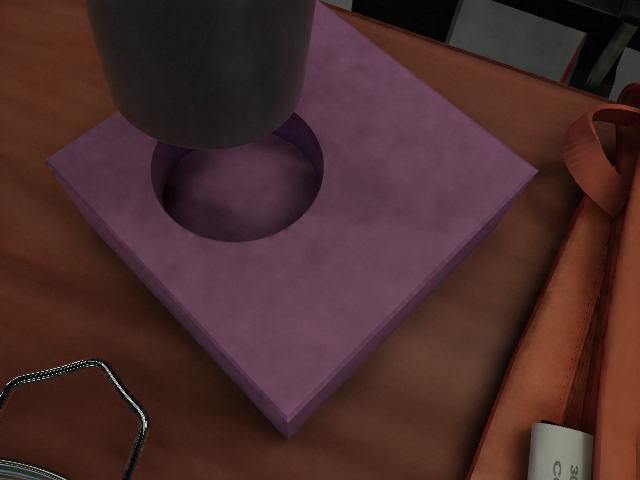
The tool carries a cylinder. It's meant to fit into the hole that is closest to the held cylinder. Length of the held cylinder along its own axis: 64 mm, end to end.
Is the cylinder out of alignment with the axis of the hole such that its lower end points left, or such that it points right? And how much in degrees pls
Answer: 5 deg left
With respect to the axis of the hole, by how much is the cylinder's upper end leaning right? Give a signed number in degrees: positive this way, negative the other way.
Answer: +5
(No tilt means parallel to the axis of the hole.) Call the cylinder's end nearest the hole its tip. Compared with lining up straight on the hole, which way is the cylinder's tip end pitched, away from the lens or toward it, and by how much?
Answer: Toward the lens, 4°
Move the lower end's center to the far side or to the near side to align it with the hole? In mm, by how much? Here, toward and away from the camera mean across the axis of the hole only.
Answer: 8.3 mm to the near side
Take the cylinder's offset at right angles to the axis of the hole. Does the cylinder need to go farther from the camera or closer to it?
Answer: Closer to the camera, by 8.3 mm.
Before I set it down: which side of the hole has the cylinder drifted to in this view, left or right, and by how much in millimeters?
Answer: Left, 3.7 millimeters
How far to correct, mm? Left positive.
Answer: -3.7 mm
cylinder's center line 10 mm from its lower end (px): (205, 38)
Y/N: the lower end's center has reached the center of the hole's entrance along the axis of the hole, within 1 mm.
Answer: no
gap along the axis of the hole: 24.6 mm
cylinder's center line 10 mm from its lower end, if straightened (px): (201, 41)
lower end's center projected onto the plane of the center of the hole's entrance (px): (219, 139)
